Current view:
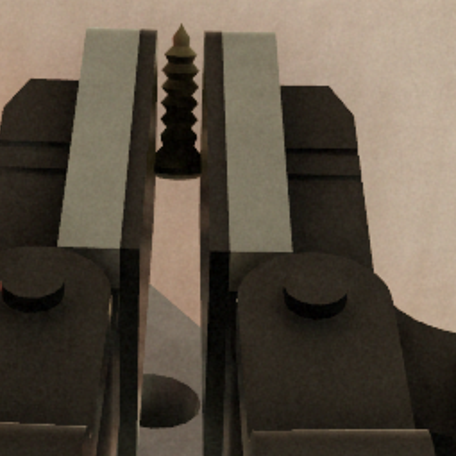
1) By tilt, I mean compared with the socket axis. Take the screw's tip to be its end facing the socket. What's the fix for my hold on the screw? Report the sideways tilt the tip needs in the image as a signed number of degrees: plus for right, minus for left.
-4°

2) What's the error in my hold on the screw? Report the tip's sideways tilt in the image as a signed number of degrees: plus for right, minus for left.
4°

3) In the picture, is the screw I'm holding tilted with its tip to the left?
No

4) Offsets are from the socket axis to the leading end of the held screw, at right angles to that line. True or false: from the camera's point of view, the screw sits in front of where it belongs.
False

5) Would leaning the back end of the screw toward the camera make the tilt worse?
No

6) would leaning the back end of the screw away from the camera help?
no
